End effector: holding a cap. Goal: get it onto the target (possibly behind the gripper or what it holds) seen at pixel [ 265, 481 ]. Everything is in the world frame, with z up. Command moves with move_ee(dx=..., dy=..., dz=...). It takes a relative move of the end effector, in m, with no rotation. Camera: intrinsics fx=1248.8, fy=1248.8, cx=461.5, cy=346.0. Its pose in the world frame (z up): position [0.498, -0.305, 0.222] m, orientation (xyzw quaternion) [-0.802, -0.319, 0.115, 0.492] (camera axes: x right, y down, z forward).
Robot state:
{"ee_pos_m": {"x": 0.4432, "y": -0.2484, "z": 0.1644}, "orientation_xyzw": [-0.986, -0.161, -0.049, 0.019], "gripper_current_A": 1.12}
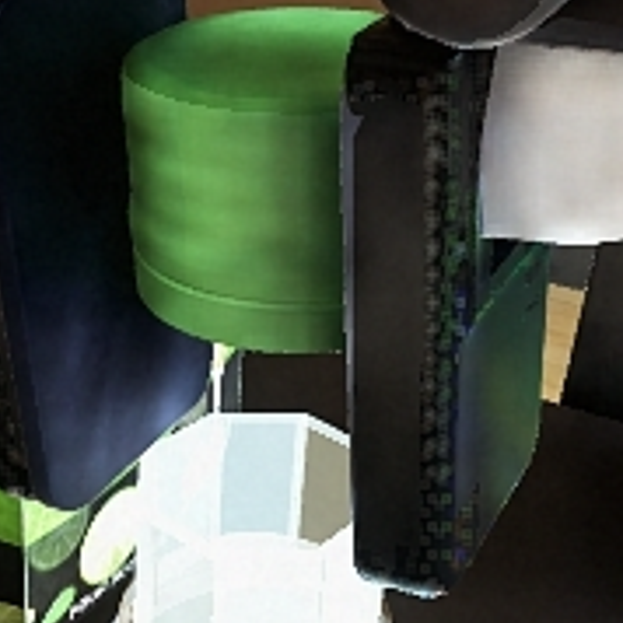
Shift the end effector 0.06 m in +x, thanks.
move_ee(dx=0.0600, dy=0.0000, dz=0.0000)

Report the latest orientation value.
[-0.986, -0.161, -0.049, 0.019]

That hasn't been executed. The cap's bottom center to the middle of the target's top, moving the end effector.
move_ee(dx=0.0019, dy=-0.0054, dz=-0.0161)
